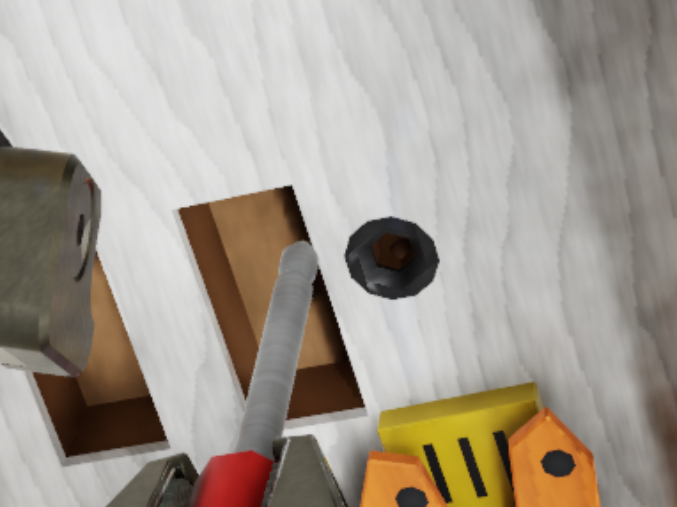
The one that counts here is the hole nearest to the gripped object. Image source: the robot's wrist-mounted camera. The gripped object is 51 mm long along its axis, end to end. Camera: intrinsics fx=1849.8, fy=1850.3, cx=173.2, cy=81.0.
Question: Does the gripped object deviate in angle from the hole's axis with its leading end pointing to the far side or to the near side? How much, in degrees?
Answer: near side, 4°
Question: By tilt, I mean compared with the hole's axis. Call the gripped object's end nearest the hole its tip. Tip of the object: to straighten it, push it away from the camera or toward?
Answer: Away
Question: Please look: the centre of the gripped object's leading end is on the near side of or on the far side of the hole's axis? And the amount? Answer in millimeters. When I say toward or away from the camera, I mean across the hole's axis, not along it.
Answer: near side, 1 mm
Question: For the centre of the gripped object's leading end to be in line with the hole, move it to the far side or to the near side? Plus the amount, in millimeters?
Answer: far side, 1 mm
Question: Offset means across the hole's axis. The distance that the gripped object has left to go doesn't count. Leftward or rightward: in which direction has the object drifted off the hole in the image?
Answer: Leftward
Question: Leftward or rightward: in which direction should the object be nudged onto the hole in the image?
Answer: Rightward
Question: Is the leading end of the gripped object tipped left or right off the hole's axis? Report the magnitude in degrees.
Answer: left, 1°
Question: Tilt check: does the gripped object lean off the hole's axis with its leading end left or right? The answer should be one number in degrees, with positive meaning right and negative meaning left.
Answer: -1
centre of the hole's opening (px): (391, 258)
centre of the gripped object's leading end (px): (303, 246)
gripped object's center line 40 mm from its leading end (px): (248, 488)
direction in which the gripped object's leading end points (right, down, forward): [0.18, -0.46, 0.87]
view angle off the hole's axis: 30°
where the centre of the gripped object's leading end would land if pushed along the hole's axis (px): (306, 234)
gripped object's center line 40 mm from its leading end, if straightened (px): (244, 464)
